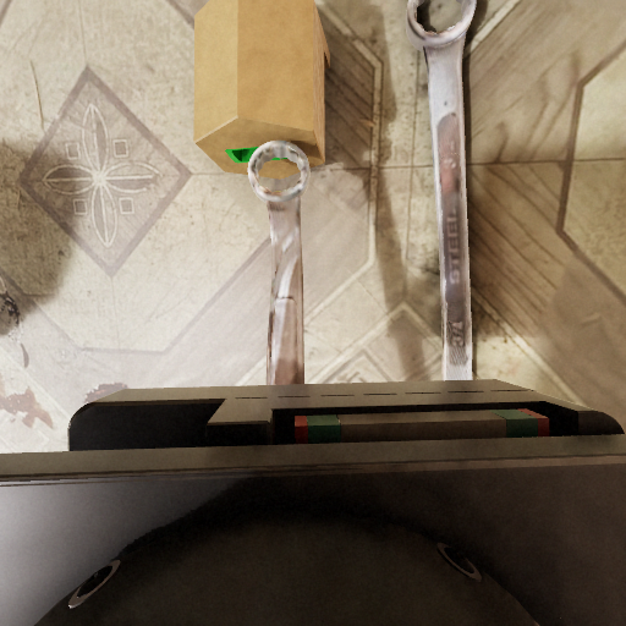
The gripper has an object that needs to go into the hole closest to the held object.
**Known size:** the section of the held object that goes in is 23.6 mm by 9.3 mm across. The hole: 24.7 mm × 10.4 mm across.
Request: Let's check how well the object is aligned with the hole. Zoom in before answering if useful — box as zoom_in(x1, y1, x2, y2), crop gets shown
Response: zoom_in(100, 60, 410, 370)
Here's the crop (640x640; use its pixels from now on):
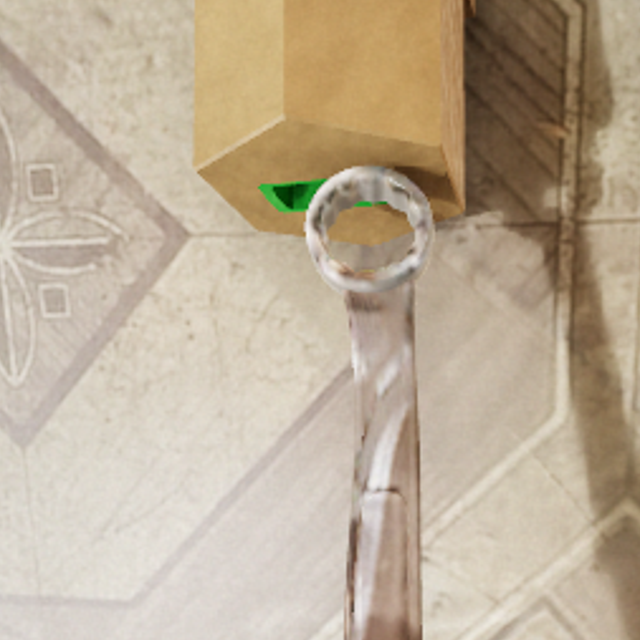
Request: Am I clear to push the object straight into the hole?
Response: No. Tilt the object's rear end 3° away from the viewer, pivoting on its leading end. Twist it 12° anticlockwise, as seen from its rear end. Shift the object 6.5 mm to the left and 10.1 mm away from the viewer. Then push it straight in.
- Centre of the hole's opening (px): (336, 193)
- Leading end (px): (371, 175)
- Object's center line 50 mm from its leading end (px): (372, 437)
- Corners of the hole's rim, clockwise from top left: (268, 186), (390, 175), (402, 200), (288, 210)
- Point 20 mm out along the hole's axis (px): (336, 292)
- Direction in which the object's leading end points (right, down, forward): [-0.01, -1.00, 0.08]
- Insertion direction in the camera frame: [0.00, -1.00, 0.03]
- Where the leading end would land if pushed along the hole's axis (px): (371, 170)
